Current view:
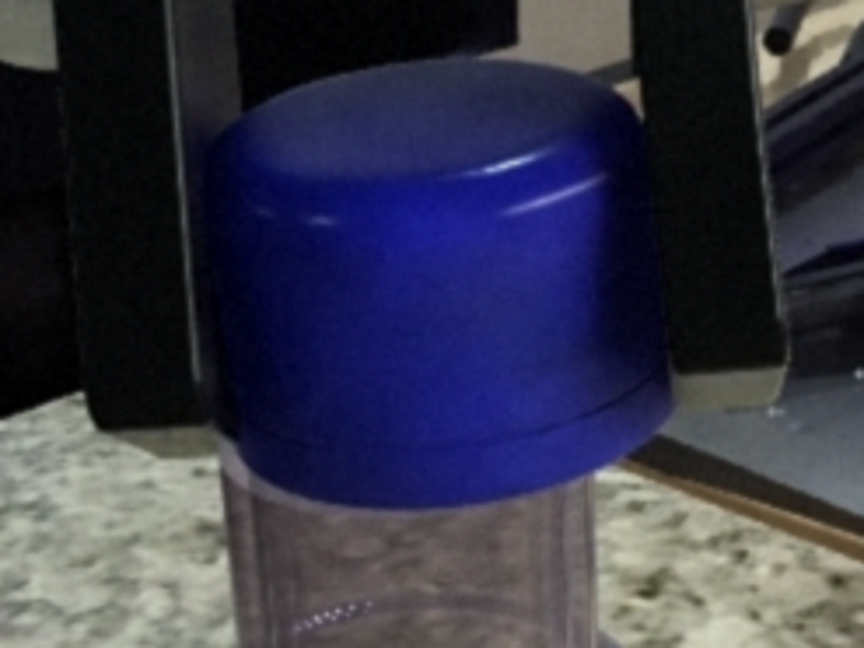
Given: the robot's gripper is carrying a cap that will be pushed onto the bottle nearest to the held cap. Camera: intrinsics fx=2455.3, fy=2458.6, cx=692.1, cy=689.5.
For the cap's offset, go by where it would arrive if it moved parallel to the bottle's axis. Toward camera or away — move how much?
1.2 mm away from the camera.

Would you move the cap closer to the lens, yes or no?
No

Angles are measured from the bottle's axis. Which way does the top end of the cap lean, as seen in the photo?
Left

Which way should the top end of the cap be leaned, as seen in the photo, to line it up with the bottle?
Right

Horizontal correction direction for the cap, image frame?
left

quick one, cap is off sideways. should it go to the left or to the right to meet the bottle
to the left
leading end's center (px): [458, 407]
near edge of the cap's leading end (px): [466, 509]
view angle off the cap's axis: 65.6°
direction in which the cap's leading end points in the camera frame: [0.08, 0.85, 0.52]
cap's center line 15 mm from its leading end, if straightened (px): [448, 189]
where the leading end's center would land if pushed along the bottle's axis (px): [460, 440]
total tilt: 5.2°
